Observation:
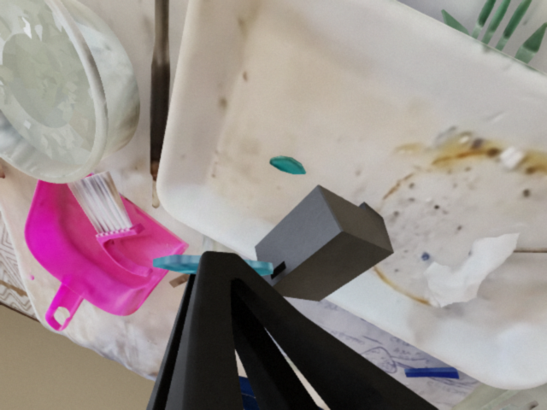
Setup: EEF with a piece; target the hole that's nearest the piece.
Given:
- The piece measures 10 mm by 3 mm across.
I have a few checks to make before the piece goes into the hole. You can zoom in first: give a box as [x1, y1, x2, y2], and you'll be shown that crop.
[220, 220, 320, 320]
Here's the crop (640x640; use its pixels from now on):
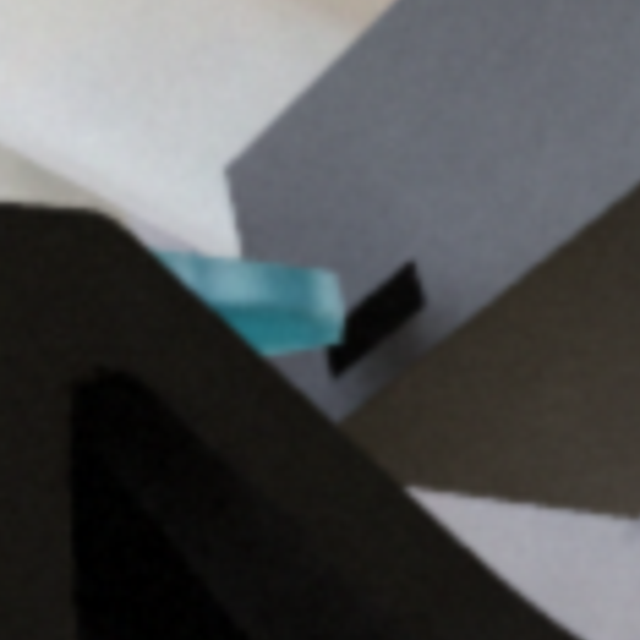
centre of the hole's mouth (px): (372, 320)
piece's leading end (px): (340, 319)
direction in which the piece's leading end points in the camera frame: [0.77, 0.22, 0.60]
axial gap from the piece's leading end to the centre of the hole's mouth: 0.003 m
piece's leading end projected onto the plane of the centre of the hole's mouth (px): (372, 325)
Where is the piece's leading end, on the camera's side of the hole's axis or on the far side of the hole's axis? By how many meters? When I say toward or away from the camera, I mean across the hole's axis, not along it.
0.000 m
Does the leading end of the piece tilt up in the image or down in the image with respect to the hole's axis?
up
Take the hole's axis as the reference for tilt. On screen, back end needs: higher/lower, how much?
Higher, 6°
